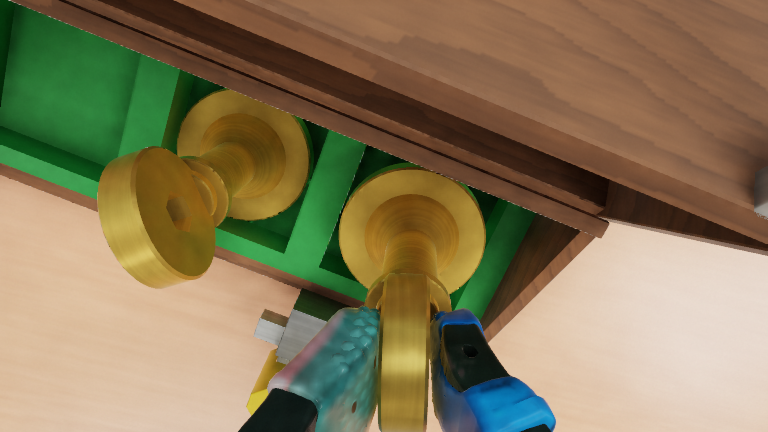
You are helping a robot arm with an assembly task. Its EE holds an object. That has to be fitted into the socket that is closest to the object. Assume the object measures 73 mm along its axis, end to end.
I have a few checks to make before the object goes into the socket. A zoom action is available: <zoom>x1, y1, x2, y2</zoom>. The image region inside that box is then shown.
<zoom>230, 20, 630, 420</zoom>
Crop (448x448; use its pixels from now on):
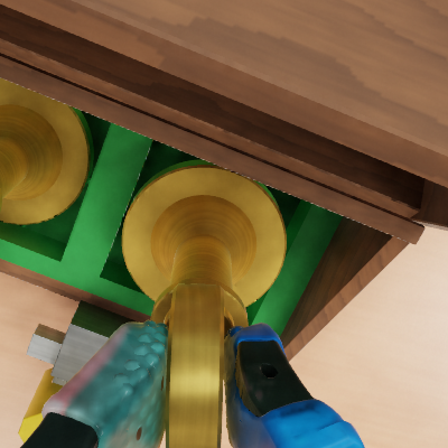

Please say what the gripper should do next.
Shift the object 1.8 mm away from the camera. Then slide it straight in.
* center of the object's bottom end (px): (203, 236)
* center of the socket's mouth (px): (204, 237)
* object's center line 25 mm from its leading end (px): (201, 279)
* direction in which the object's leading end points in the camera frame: [0.07, -0.34, 0.94]
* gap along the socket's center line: 4.2 mm
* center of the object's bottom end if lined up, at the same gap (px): (203, 243)
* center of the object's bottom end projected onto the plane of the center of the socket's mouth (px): (204, 230)
